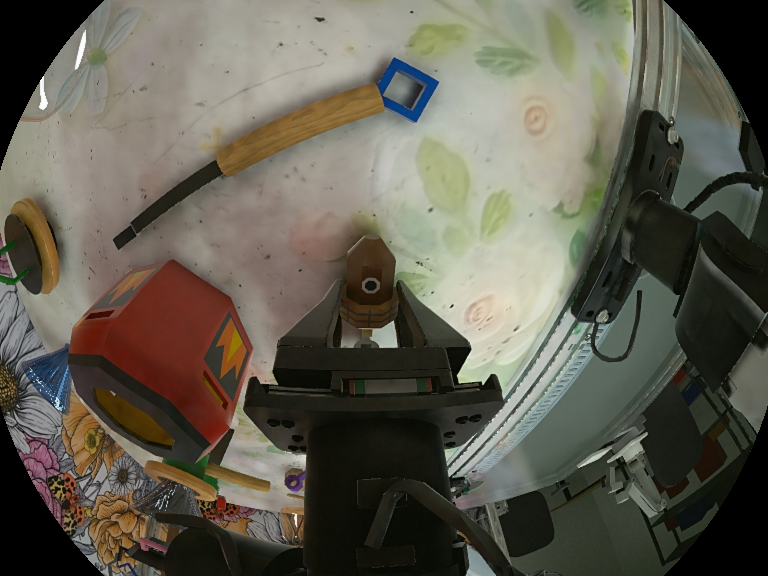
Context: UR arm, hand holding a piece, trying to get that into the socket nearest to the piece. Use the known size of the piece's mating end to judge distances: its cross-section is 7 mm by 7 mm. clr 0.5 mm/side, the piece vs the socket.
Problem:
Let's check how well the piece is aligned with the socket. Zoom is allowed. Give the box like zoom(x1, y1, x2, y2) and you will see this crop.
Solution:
zoom(320, 290, 420, 390)
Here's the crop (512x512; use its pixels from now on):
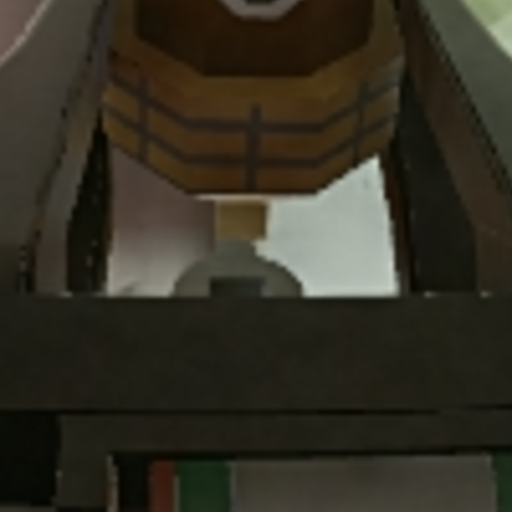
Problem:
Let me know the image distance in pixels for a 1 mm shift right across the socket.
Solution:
7.3
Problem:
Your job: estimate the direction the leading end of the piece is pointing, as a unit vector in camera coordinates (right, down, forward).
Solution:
[-0.07, 0.87, 0.49]
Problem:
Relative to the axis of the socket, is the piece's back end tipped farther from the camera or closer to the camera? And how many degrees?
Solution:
farther, 2°
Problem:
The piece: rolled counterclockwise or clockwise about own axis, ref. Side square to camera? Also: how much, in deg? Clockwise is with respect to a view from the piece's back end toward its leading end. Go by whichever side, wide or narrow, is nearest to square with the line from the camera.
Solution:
Hard to tell from this view: probably between 15° clockwise and 19° counterclockwise. A closer look or another angle would help.
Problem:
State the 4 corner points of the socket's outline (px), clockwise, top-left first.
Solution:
(208,278), (265,277), (269,318), (210,319)
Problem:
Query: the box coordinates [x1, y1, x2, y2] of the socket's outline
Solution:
[208, 277, 269, 319]
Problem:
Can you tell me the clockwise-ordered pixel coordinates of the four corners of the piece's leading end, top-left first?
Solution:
(214,206), (265,207), (267,240), (215,239)
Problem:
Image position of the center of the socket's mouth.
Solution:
(238,298)
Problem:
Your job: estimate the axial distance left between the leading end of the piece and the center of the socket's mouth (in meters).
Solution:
0.0088 m
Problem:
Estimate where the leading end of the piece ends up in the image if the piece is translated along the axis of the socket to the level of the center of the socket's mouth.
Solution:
(239,270)
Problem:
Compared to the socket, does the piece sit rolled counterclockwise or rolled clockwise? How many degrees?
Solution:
Hard to tell from this view: somewhere between 23° clockwise and 11° counterclockwise. A closer look or another angle would help.
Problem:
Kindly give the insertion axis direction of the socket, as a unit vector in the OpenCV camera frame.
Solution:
[-0.07, 0.85, 0.52]
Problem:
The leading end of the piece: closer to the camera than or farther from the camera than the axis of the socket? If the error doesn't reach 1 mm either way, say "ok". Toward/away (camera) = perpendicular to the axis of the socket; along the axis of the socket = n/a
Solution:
farther
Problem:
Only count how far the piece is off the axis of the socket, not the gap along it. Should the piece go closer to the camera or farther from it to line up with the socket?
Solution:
Closer
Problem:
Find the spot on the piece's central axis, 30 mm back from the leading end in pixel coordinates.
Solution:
(250,35)
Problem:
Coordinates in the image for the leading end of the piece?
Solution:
(240,223)
